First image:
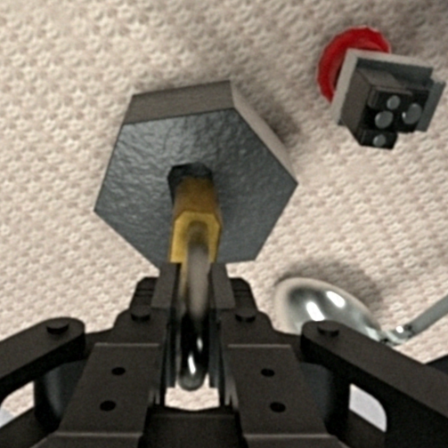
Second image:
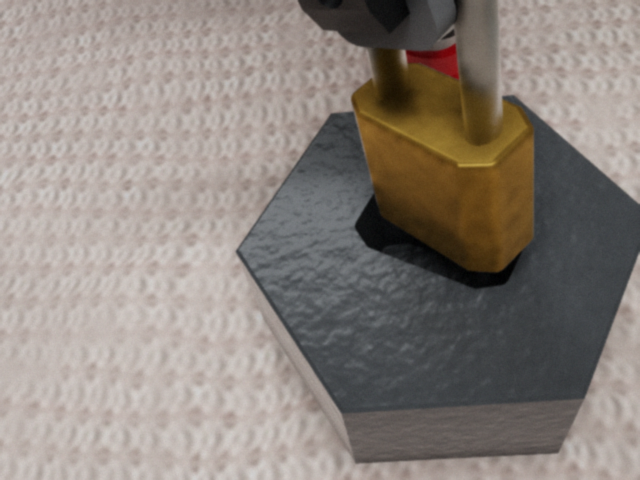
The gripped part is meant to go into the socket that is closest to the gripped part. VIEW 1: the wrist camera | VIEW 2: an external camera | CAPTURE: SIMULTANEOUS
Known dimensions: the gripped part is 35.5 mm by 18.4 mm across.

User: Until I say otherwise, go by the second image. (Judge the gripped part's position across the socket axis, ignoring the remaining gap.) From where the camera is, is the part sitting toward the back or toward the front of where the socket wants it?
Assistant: front

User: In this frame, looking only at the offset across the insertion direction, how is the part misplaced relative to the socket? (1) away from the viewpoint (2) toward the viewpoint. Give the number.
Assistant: 2

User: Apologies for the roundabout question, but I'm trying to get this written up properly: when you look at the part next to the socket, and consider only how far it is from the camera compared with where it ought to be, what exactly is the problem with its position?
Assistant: It's too close to the camera

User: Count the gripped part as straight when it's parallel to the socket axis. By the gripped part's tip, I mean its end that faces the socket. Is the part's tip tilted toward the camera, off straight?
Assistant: Yes.

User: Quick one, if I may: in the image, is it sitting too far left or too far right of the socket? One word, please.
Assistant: right

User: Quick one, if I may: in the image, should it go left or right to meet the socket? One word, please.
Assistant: left

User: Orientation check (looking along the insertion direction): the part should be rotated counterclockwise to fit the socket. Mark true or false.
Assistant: True

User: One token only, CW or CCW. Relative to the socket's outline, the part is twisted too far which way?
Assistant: CW

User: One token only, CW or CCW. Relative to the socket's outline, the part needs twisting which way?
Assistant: CCW

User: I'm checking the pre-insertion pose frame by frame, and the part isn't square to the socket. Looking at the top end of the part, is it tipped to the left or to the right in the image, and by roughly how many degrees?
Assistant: To the left, about 6°

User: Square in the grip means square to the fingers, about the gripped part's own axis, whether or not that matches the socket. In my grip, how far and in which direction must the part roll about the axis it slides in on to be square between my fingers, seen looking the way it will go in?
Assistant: 7° counterclockwise

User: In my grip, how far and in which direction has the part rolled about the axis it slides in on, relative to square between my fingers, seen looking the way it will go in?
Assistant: 7° clockwise
